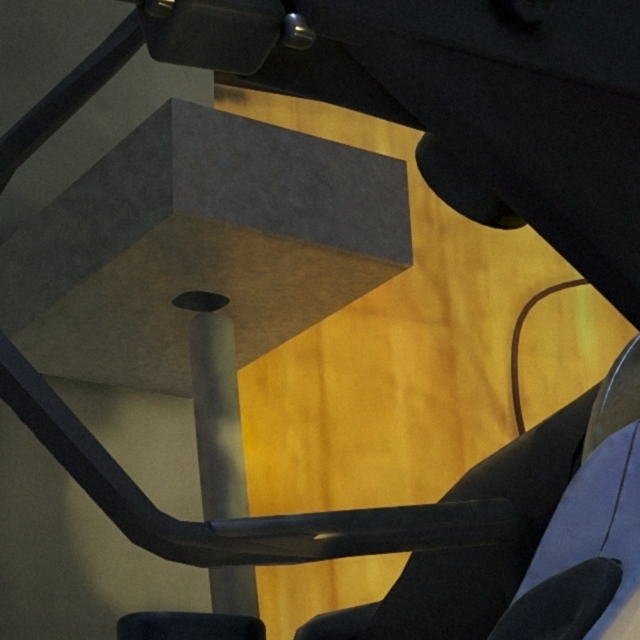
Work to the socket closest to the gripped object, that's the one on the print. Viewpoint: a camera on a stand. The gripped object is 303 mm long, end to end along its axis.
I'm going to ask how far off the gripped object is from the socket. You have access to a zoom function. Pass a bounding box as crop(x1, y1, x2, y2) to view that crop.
crop(100, 270, 300, 470)
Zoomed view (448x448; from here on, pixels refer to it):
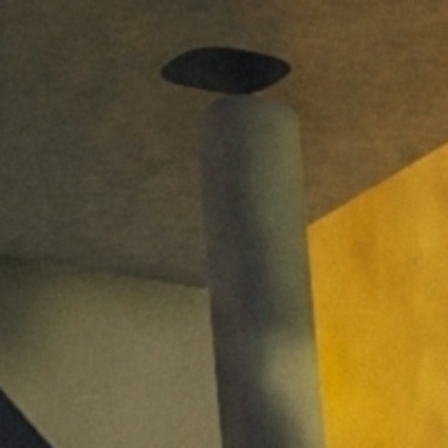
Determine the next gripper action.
Swing the gripped object's back end 3.0° to the left and 7.4° further from the camera, pivoting on its leading end. Move the gripped object 2.1 mm to the left and 1.0 mm further from the camera. Then slide it straight in.
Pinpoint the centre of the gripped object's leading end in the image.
(245, 112)
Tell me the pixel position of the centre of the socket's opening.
(225, 70)
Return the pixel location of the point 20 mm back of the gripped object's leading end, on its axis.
(258, 272)
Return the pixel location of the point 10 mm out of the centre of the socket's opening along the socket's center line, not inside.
(227, 154)
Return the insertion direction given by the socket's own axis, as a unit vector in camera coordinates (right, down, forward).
[-0.04, -0.93, 0.37]
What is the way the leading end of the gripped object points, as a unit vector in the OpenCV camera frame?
[-0.10, -0.87, 0.48]
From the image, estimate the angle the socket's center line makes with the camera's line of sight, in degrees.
67.5
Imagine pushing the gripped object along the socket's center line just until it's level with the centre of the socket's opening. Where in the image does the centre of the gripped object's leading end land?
(244, 67)
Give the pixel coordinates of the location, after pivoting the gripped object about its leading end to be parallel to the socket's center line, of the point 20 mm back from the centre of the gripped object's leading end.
(249, 282)
